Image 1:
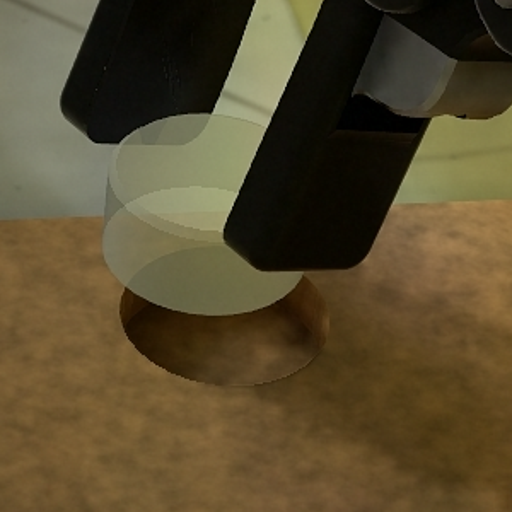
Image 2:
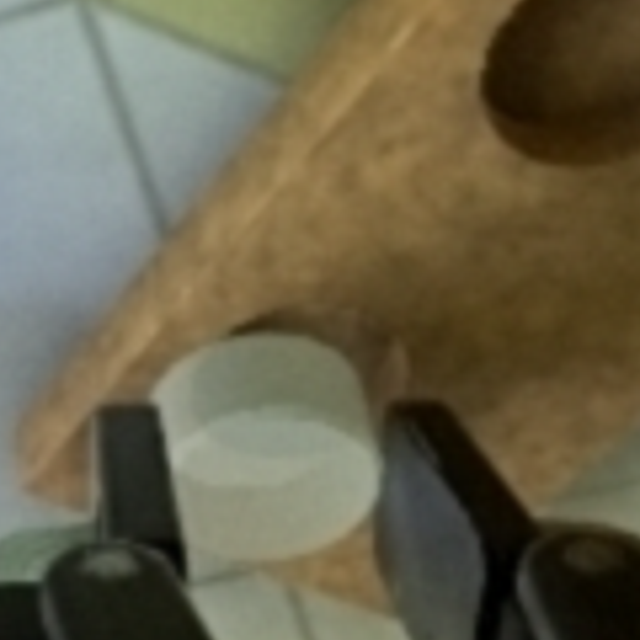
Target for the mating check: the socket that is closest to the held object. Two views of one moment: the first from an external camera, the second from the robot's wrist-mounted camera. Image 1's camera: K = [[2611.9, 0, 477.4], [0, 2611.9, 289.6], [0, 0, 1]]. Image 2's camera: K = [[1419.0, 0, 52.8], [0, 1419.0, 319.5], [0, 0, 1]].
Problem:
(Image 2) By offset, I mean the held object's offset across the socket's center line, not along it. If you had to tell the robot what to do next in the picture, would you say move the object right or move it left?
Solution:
I'd say move it right.
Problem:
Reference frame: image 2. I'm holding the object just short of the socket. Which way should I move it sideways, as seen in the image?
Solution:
Right.
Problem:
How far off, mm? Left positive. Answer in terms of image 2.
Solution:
6.1 mm
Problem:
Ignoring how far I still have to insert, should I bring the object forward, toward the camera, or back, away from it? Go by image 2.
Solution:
I should bring it back.
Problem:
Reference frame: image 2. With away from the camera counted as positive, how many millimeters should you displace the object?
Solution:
3.0 mm
